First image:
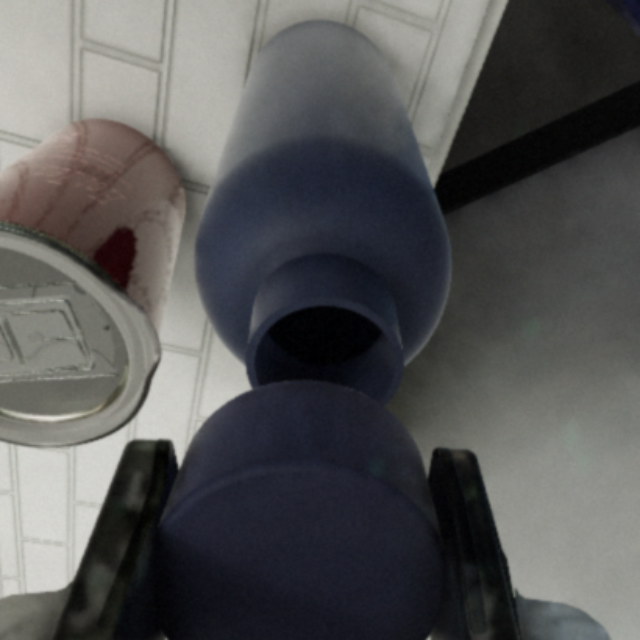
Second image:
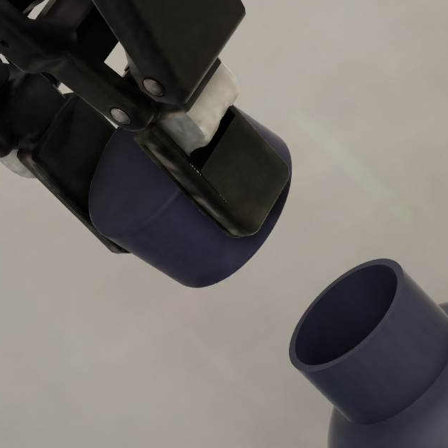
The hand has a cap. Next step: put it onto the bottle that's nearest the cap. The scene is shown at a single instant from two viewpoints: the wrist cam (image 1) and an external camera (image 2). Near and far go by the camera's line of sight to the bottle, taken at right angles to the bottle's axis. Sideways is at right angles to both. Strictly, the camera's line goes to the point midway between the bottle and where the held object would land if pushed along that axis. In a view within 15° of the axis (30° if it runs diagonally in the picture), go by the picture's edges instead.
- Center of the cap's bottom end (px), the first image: (305, 489)
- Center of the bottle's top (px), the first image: (325, 368)
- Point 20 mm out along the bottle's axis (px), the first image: (326, 423)
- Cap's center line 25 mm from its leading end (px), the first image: (299, 583)
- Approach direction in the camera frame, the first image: [-0.06, -0.67, 0.74]
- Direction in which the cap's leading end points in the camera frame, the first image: [-0.06, -0.49, 0.87]
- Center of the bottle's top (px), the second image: (345, 314)
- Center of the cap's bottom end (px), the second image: (231, 211)
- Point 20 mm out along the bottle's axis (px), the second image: (294, 262)
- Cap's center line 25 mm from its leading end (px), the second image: (154, 160)
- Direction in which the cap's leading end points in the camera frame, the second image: [0.70, 0.48, 0.53]
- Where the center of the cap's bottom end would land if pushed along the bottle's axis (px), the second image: (347, 328)
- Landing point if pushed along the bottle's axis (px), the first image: (308, 349)

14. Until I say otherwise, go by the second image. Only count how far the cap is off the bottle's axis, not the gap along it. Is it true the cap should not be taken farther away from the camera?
No

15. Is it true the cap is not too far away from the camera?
Yes

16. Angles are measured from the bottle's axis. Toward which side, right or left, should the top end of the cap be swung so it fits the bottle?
right

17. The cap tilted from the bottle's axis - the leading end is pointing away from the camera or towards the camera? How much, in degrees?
Away, 8°

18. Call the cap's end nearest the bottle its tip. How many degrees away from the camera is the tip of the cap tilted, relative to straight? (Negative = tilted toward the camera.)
8°
